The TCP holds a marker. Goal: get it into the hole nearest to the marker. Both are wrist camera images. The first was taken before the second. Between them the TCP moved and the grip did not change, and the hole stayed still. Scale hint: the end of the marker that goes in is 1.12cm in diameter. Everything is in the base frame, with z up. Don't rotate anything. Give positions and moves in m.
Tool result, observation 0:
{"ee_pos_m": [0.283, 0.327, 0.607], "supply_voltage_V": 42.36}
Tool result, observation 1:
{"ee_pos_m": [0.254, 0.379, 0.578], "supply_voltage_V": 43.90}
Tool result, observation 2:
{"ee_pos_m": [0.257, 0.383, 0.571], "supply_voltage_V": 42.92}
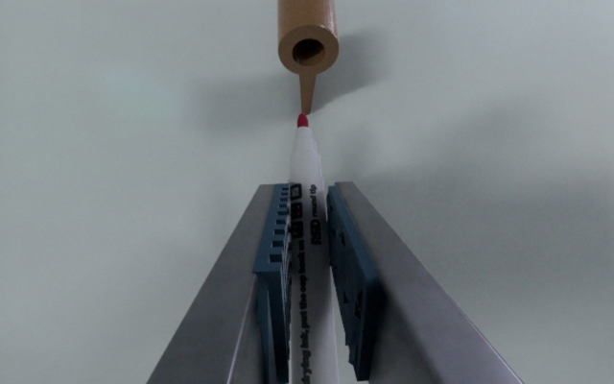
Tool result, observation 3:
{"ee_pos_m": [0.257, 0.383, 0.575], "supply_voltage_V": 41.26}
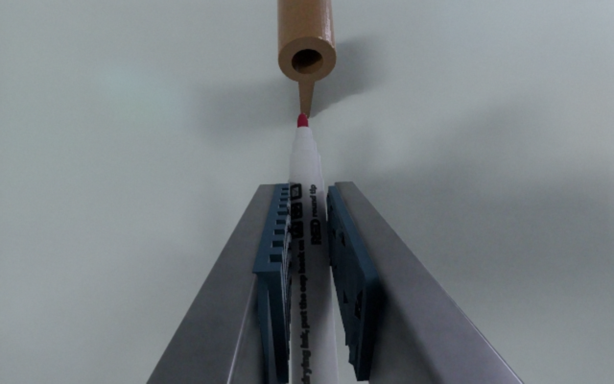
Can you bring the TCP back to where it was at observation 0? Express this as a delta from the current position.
[0.026, -0.056, 0.032]
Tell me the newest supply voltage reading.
41.26 V
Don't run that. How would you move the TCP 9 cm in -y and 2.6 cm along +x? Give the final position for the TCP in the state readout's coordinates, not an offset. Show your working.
Now at [0.257, 0.383, 0.575]
Move by [0.026, -0.090, 0.000]
x: 0.257 + 0.026 = 0.283
y: 0.383 - 0.090 = 0.293
z: 0.575 + 0.000 = 0.575
Final answer: [0.283, 0.293, 0.575]
